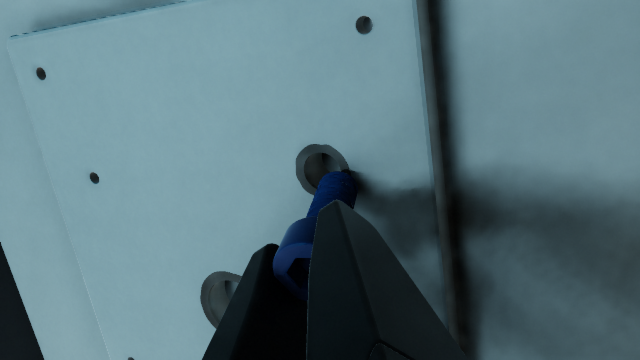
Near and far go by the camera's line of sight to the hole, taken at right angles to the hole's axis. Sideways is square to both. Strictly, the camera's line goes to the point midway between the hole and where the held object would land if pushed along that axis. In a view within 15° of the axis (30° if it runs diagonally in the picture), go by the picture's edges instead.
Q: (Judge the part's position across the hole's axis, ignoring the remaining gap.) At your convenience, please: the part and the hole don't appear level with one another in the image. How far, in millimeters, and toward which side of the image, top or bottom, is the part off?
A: Toward the bottom, 4.8 mm
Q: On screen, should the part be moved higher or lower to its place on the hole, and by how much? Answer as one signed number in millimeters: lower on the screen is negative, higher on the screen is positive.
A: +4.8 mm
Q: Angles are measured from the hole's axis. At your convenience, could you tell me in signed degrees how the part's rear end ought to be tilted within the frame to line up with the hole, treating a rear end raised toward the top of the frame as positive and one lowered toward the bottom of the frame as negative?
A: +14°
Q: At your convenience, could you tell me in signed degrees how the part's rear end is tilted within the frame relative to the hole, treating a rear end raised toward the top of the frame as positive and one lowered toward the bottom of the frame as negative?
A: -14°
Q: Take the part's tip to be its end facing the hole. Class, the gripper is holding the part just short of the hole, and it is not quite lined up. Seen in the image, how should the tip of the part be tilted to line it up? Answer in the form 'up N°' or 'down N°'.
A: down 14°
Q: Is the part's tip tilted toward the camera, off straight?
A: No.
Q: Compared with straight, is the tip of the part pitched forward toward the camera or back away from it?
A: The tip is pitched back away from the camera.
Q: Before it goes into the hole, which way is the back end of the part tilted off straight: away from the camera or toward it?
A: The back end is tilted 2° toward the camera.
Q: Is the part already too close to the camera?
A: Yes
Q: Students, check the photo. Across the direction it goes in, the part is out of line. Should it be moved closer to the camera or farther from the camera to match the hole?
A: Farther
